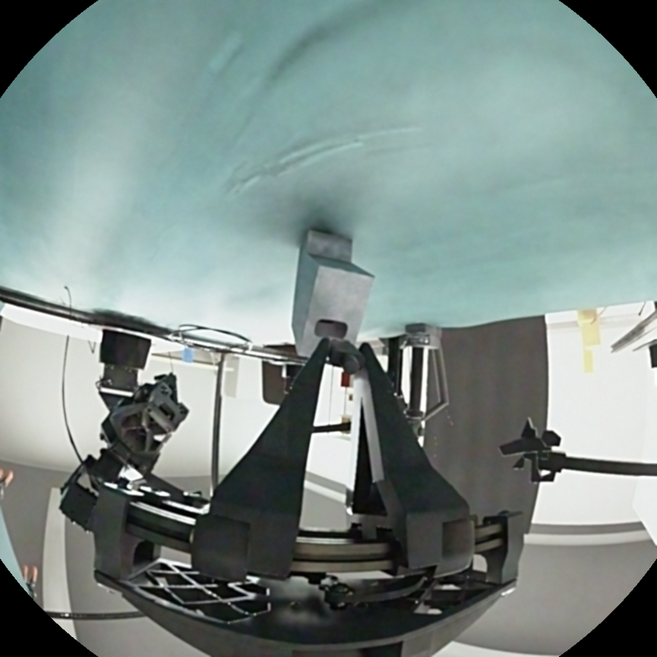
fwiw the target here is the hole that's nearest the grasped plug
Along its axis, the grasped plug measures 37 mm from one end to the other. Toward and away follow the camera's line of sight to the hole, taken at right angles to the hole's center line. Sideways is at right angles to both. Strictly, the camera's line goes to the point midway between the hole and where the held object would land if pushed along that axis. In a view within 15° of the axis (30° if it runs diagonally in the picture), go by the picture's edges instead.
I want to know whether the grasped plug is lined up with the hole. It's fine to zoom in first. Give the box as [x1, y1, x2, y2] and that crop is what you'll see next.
[280, 290, 410, 420]
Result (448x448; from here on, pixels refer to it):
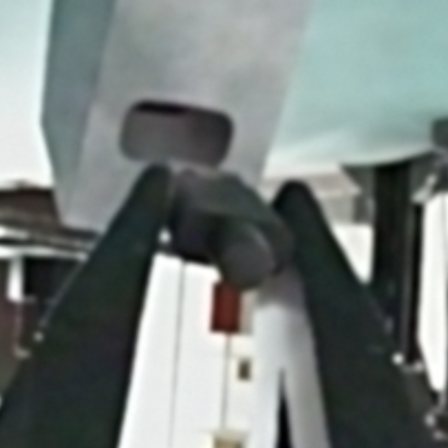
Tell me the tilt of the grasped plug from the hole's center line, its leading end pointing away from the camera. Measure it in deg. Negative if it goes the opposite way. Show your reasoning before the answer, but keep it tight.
Leading end at (198,179)
30 mm back along its center line: (234,246)
If it were straight, that would be at (259,287)
The difference has a component of 44.6 px toward the camera
At about 6.8 px/mm, that's 44.6 / 6.8 = 6.6 mm
Its tail end leans asin(6.6 / 30) = 13° that way, so its leading end points away from the camera
Answer: +13
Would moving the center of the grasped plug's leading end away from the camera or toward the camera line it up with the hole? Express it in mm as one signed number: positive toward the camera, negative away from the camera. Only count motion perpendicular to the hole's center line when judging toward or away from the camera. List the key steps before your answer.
Leading end at (198,179), hole at (177,135)
Gap along the axis ≈ 3.8 mm
Pushed straight in, it lands at (191,168)
Its miss has a component of 36.0 px away from the camera
Scale that way ≈ 5.92 px/mm
Offset = 36.0 / 5.92 = 6.1 mm
Answer: +6.1
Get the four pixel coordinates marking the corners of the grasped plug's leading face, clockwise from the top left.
(162,157), (240,173), (233,201), (155,186)
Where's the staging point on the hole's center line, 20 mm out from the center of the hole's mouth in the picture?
(212,196)
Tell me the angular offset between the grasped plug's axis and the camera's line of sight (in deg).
17°
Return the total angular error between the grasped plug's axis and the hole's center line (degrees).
13°
